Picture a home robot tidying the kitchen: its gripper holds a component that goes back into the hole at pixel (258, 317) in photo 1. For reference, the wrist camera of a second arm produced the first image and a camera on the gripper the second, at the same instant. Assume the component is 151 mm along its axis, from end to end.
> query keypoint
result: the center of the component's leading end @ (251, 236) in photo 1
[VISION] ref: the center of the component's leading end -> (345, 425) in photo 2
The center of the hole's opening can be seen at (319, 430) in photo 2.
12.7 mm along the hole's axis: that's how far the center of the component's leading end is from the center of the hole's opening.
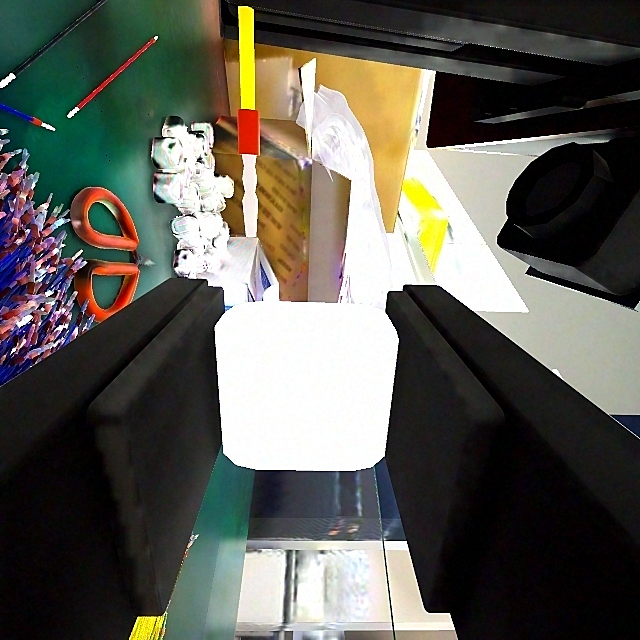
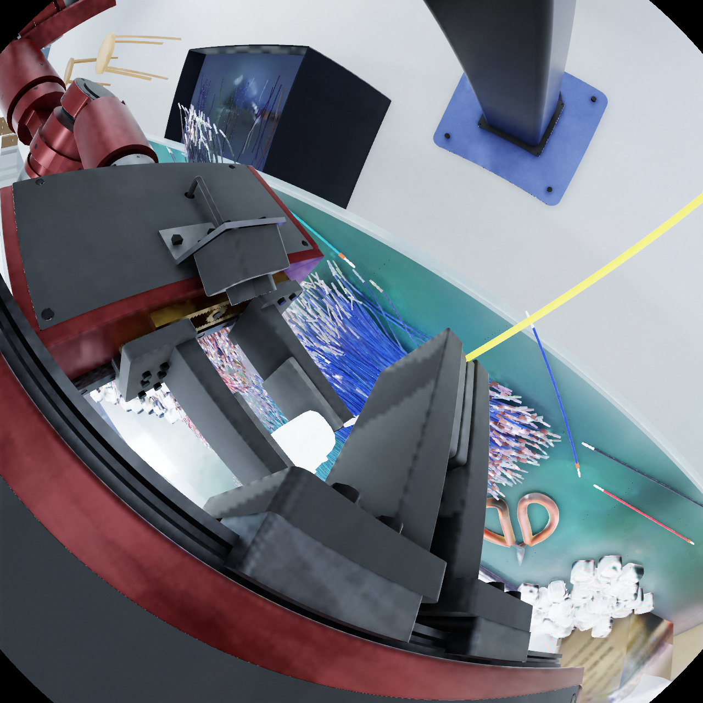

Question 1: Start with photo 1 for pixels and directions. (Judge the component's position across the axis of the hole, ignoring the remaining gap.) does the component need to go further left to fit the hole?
no
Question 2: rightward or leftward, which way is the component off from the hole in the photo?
leftward
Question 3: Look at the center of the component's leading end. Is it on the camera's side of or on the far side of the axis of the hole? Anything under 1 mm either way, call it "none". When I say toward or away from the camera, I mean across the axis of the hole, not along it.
far side
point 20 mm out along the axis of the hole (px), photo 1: (255, 188)
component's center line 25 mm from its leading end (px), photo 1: (246, 48)
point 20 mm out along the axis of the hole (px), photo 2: (350, 414)
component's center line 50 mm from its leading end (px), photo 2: (450, 368)
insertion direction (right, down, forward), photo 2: [-0.63, 0.47, 0.62]
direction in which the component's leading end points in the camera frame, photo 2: [-0.62, 0.47, 0.63]
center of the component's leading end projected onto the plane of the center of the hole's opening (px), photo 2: (326, 434)
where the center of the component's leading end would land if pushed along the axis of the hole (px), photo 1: (253, 311)
